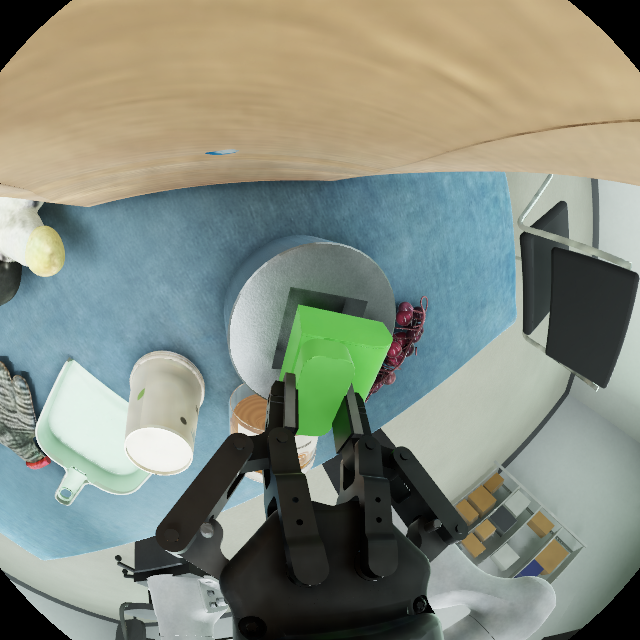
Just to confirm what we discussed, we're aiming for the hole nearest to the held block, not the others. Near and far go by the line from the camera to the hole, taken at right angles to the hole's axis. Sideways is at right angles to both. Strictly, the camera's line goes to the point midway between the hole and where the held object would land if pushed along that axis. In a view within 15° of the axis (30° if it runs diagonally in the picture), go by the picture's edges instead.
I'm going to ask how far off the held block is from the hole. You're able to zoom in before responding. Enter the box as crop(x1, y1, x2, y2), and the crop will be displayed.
crop(240, 230, 430, 420)
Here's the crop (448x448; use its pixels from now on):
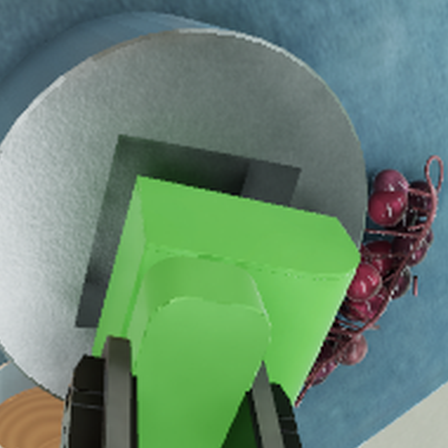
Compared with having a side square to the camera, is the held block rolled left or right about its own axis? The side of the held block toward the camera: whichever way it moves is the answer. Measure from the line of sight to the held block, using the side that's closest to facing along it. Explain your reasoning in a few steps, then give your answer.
Across its leading end, its midline runs from (112, 268) to (302, 301)
Square to the camera, that would run from (115, 312) to (307, 258)
So it's rolled about 30° right
=> right
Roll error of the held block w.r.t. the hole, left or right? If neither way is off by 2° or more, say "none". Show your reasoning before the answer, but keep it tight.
Across its leading end, its midline runs from (112, 268) to (302, 301)
Matched to the hole, that would run from (113, 267) to (301, 303)
So it's rolled about 1° left
=> none
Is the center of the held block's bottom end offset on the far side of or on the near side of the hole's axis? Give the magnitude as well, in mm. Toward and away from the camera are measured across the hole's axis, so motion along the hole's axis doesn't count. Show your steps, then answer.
Leading end at (211, 286), hole at (189, 246)
Gap along the axis ≈ 12.5 mm
Pushed straight in, it lands at (196, 268)
Its miss has a component of 20.8 px to the far side
Scale that way ≈ 2.64 px/mm
Offset = 20.8 / 2.64 = 7.9 mm
=> 7.9 mm to the far side
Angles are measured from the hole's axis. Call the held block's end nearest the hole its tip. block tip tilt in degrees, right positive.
14
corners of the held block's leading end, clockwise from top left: (137, 175), (336, 217), (270, 374), (92, 349)
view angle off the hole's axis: 33°
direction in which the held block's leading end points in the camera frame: [-0.12, -0.44, 0.89]
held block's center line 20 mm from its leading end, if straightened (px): (239, 318)
